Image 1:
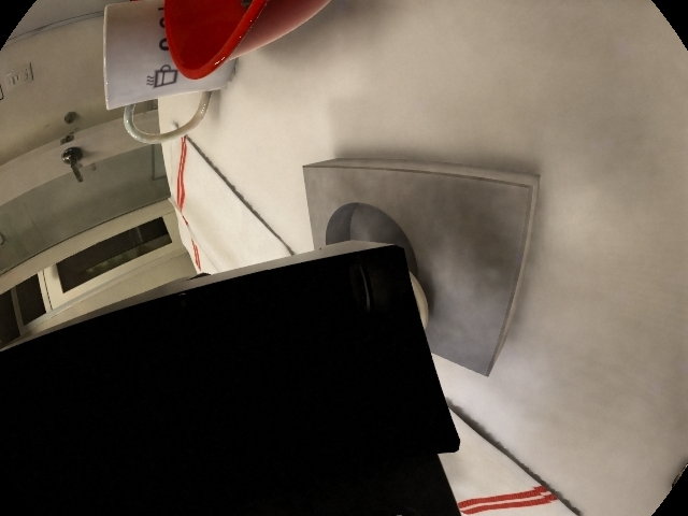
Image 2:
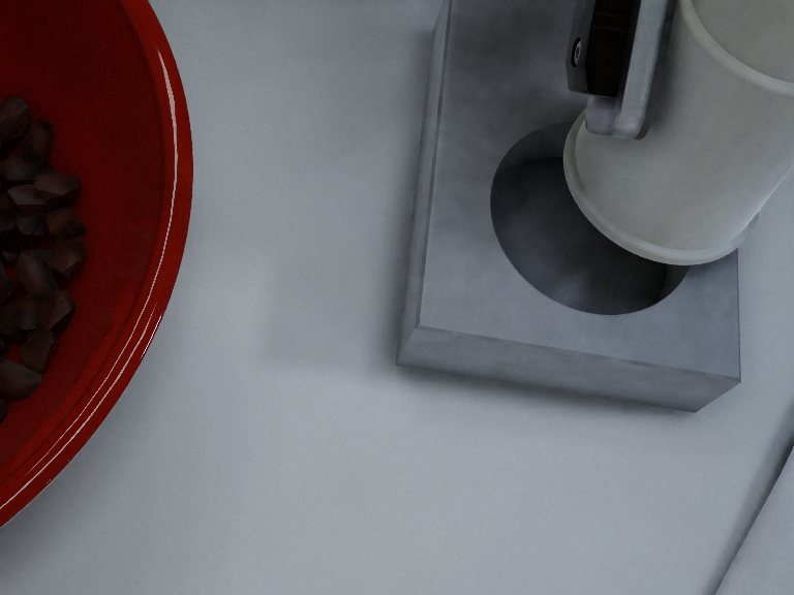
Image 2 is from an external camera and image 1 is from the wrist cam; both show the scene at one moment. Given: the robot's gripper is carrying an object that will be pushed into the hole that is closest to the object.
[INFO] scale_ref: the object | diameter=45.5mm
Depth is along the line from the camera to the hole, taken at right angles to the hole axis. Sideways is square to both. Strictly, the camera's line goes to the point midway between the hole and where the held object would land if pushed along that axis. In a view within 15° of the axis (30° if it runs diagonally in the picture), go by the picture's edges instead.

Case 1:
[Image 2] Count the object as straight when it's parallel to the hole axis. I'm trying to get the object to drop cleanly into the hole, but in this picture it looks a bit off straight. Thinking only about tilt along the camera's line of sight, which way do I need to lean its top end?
Toward the camera
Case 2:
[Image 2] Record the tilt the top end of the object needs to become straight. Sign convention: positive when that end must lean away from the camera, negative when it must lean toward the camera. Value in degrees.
-6°
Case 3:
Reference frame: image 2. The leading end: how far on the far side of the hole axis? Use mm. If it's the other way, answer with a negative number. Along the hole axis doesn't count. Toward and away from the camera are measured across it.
14.1
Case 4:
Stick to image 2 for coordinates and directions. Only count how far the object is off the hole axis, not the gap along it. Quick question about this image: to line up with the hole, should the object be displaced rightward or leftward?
It should be displaced leftward.
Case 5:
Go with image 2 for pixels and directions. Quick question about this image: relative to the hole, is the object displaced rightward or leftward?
It's displaced rightward.
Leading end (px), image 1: [375, 300]
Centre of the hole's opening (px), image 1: [366, 260]
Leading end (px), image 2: [660, 178]
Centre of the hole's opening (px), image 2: [594, 214]
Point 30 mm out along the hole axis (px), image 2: [646, 146]
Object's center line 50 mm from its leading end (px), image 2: [768, 20]
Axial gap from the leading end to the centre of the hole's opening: 5.9 mm
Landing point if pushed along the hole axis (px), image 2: [650, 190]
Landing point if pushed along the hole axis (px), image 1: [384, 293]
